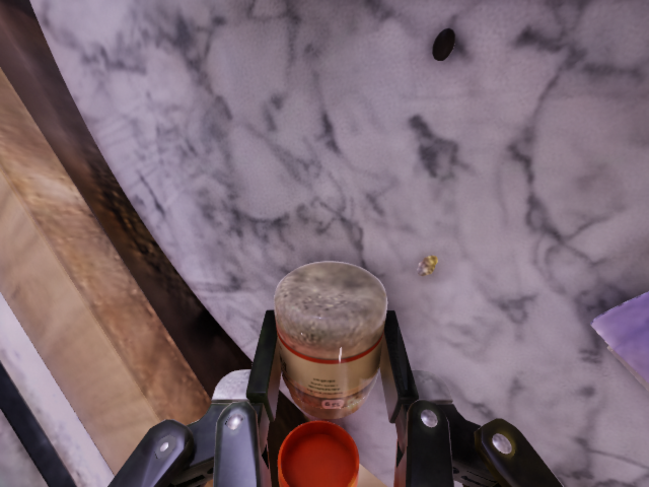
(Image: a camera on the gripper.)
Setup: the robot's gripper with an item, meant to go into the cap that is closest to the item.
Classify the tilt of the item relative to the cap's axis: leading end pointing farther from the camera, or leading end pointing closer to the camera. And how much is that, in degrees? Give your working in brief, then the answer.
If it were straight, the item would be seen about 50° from end-on
It's seen about 38° from end-on
Its back end leans 50 - 38 = 12° closer to the camera, so its leading end points farther from the camera
Answer: 12° farther
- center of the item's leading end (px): [329, 376]
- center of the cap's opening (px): [318, 455]
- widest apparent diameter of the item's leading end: 83 px
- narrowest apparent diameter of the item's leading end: 73 px
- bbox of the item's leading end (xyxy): [288, 345, 370, 419]
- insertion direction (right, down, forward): [0.00, 0.97, 0.23]
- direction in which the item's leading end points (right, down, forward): [0.00, 0.91, 0.42]
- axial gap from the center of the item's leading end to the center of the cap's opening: 50.8 mm
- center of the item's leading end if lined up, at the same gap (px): [318, 373]
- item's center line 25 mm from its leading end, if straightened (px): [329, 330]
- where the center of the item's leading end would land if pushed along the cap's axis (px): [328, 460]
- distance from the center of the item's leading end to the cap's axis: 5.7 mm
